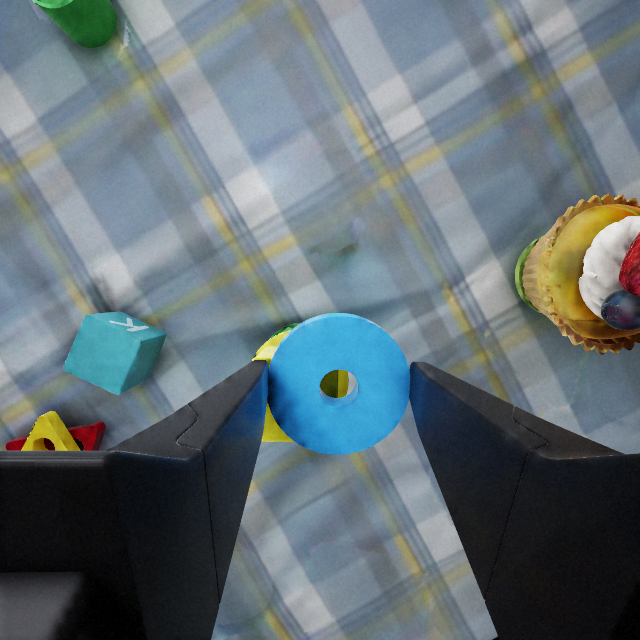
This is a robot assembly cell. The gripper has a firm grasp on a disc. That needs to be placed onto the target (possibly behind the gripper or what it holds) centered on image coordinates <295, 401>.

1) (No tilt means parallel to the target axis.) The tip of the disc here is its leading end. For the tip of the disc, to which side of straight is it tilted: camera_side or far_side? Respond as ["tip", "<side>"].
["tip", "camera_side"]

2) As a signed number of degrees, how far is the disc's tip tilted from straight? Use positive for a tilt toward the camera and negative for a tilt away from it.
+6°

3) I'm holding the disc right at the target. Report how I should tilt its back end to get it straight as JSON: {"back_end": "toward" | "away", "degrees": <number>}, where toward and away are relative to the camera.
{"back_end": "toward", "degrees": 6}

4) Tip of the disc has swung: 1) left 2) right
1

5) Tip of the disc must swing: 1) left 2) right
2

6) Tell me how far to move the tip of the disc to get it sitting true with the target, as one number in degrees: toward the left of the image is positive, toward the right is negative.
-3°

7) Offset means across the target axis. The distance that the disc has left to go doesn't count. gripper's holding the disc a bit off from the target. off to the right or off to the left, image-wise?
to the right

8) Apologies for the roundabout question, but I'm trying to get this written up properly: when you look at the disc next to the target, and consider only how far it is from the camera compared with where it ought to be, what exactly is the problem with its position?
It's too close to the camera

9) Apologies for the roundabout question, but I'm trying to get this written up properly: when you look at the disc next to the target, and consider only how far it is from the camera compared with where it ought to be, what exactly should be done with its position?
Move it farther from the camera

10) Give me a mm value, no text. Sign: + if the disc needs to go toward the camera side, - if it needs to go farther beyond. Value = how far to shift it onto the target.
-11
